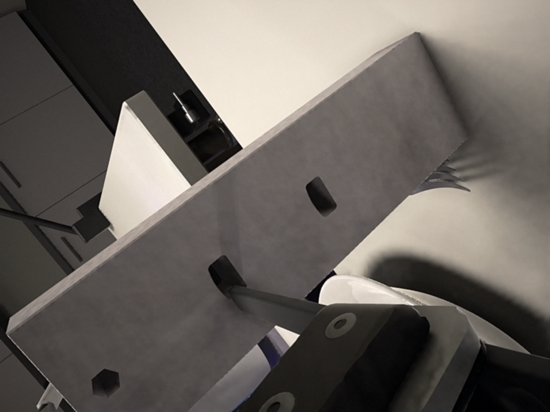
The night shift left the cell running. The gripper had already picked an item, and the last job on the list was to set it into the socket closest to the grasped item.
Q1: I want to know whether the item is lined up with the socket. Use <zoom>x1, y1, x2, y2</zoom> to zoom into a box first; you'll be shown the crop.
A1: <zoom>160, 220, 310, 370</zoom>
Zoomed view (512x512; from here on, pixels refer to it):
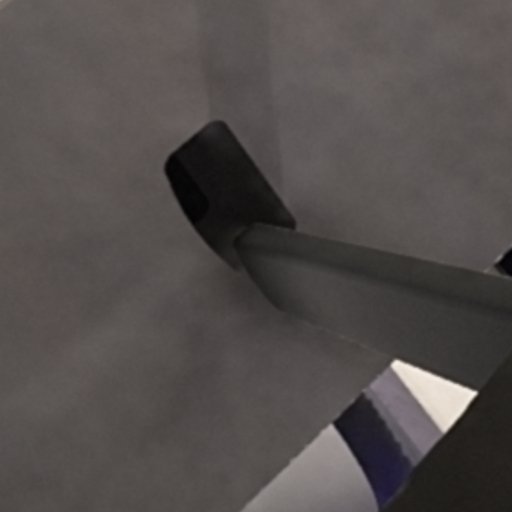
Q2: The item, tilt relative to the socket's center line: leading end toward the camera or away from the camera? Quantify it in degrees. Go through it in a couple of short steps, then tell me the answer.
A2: If it were straight, the item would be seen about 24° from end-on
It's seen about 23° from end-on
Its rear end leans 24 - 23 = 1° toward the camera, so its leading end points away from the camera
=> 1° away
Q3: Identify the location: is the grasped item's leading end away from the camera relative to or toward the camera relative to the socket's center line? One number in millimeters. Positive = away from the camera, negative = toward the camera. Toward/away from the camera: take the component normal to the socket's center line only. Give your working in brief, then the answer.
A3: Leading end at (261, 266), socket at (228, 200)
Gap along the axis ≈ 1.4 mm
Pushed straight in, it lands at (255, 264)
Its miss has a component of 44.1 px away from the camera
Scale that way ≈ 9.79 px/mm
Offset = 44.1 / 9.79 = 4.5 mm
=> 4.5
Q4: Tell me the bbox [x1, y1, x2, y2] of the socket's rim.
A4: [164, 121, 296, 273]
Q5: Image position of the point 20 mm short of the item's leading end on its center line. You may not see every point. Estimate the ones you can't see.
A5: (352, 296)
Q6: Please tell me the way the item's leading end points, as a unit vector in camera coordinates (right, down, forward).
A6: [-0.45, 0.05, 0.89]
